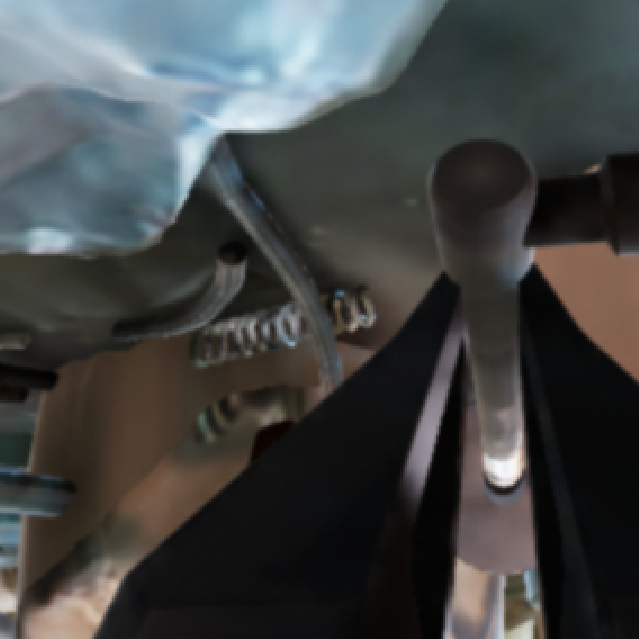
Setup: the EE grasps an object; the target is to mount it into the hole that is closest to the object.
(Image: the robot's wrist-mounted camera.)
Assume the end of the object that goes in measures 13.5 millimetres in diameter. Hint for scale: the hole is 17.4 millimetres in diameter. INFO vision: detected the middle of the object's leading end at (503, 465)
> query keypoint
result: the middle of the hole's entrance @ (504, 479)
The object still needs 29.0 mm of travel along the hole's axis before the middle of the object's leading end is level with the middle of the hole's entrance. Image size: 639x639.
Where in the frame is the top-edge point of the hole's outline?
(505, 453)
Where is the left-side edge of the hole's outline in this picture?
(482, 479)
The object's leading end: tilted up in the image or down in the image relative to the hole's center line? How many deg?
down, 18.9°
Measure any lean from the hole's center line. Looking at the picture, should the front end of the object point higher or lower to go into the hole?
higher
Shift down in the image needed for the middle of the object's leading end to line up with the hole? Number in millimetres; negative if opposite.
7
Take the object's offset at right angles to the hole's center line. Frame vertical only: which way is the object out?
Toward the top
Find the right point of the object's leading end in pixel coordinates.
(522, 465)
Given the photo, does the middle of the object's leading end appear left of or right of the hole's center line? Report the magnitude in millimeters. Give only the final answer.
left, 1 mm
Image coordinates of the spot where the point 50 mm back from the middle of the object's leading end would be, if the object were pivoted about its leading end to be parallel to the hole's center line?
(508, 485)
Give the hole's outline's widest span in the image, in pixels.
53 px
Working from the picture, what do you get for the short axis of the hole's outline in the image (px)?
45 px
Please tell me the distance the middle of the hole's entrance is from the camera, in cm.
25.2 cm
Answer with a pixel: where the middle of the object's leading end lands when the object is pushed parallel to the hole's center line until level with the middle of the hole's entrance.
(502, 458)
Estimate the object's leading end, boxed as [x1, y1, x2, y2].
[484, 445, 522, 487]
